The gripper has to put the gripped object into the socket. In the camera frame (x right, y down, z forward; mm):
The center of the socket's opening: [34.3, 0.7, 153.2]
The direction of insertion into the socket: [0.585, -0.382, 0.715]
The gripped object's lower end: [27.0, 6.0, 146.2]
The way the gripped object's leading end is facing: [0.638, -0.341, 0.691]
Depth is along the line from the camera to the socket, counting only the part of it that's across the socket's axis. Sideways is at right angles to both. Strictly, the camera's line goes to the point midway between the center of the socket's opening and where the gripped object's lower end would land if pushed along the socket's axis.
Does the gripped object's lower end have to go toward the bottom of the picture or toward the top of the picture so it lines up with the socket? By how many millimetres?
0 mm
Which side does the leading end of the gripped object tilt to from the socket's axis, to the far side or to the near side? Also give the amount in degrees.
1 degree to the near side
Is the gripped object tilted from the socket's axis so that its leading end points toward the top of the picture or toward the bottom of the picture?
Down
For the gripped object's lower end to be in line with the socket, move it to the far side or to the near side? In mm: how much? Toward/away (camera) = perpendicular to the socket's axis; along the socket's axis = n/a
2 mm to the near side
